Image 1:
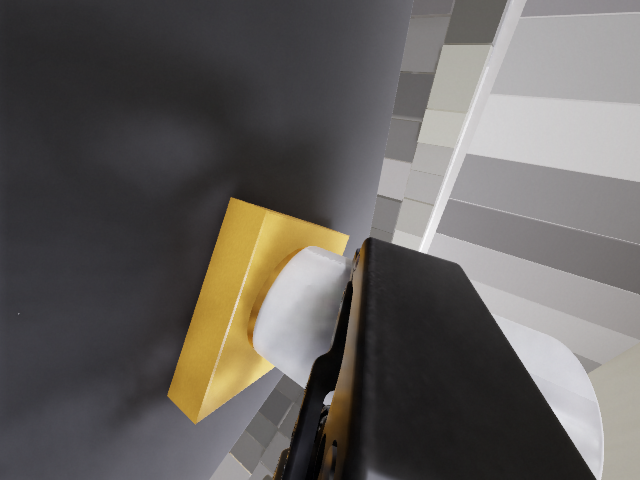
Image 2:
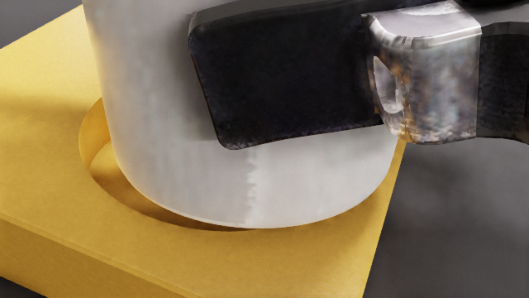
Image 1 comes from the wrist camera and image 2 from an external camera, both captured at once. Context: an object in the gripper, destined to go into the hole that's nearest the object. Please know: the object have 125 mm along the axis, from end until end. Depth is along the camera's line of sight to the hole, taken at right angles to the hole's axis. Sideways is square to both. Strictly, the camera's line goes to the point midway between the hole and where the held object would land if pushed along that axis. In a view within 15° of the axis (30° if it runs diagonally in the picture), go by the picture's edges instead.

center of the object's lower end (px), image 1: (289, 296)
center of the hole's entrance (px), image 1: (289, 297)
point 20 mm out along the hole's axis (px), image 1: (314, 311)
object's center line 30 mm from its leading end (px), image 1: (332, 319)
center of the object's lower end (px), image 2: (253, 144)
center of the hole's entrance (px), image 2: (217, 134)
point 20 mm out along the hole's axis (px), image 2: (223, 75)
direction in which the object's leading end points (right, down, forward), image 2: [-0.04, 0.83, 0.56]
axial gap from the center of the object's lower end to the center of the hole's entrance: 6.2 mm
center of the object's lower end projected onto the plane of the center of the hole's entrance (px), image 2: (250, 161)
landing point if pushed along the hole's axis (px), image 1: (281, 291)
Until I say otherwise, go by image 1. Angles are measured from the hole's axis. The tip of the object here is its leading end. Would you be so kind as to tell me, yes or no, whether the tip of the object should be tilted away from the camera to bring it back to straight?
Yes
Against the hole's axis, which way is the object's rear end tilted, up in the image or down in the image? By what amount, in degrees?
0°
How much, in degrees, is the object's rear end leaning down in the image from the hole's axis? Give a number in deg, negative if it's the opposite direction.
0
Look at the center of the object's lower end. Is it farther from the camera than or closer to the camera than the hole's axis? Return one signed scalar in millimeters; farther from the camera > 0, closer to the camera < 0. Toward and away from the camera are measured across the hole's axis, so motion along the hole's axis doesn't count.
-14.4
